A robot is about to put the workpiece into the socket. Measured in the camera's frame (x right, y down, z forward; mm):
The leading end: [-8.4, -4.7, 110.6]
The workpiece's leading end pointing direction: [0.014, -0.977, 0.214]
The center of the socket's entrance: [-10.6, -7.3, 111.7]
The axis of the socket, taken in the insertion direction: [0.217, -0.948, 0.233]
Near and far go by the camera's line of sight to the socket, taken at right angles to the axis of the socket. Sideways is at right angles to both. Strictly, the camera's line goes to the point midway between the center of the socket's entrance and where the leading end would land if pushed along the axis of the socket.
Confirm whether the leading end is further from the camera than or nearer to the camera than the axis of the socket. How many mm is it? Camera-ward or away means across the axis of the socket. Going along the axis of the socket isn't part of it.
1 mm nearer

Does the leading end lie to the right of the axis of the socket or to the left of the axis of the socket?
right

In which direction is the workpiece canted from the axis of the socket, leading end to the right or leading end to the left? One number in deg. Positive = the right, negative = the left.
-12
